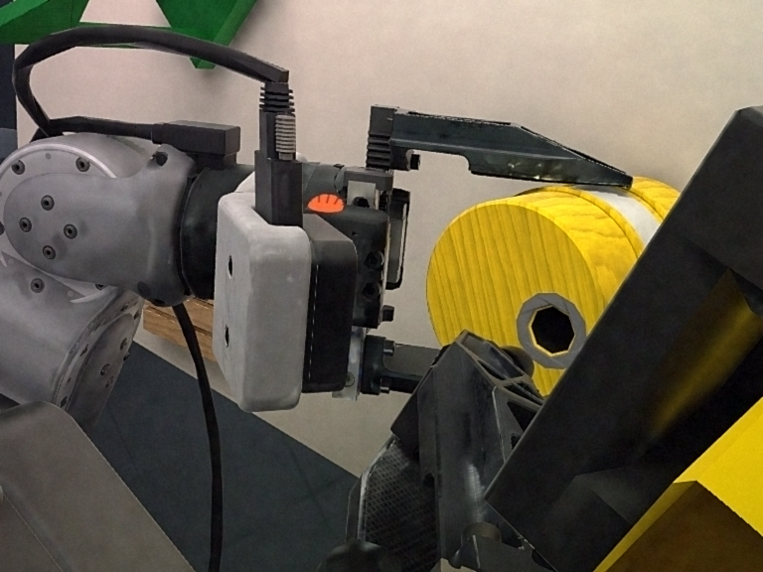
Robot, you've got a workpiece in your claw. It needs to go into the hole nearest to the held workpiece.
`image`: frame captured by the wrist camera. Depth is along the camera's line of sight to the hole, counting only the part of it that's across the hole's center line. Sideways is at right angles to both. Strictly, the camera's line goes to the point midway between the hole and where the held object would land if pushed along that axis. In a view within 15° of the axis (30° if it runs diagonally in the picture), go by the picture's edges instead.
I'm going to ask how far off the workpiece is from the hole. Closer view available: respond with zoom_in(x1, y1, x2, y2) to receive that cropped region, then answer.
zoom_in(450, 240, 660, 450)
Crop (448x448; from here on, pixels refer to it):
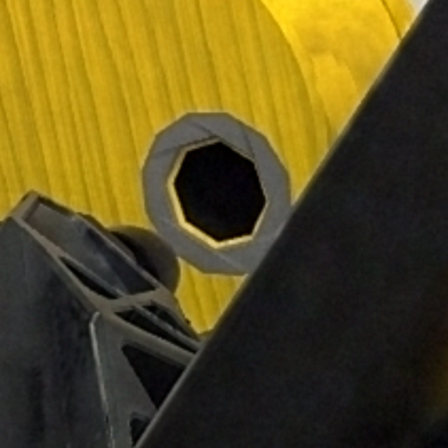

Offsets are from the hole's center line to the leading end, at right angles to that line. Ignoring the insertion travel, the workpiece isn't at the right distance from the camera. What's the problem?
It's too close to the camera.

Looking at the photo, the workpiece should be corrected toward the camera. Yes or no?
No

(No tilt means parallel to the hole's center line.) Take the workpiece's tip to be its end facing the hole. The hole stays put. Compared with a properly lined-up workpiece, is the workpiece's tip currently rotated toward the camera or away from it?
The tip is rotated 4° away from the camera.

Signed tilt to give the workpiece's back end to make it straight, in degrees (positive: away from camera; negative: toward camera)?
+4°

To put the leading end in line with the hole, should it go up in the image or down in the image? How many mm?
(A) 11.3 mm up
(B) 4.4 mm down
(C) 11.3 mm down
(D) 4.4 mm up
D

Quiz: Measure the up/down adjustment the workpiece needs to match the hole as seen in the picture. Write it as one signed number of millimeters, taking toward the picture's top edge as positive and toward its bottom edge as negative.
+4.4 mm

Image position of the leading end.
(144, 267)

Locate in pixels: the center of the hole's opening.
(215, 194)

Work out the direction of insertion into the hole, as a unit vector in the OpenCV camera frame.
[0.65, -0.18, 0.74]

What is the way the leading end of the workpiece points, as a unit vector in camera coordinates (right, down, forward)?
[0.60, -0.15, 0.78]

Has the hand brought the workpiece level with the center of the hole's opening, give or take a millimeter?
No

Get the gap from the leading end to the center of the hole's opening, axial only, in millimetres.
29.8 mm

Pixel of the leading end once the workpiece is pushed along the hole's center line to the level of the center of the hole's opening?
(264, 208)

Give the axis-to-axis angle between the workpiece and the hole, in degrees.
4°
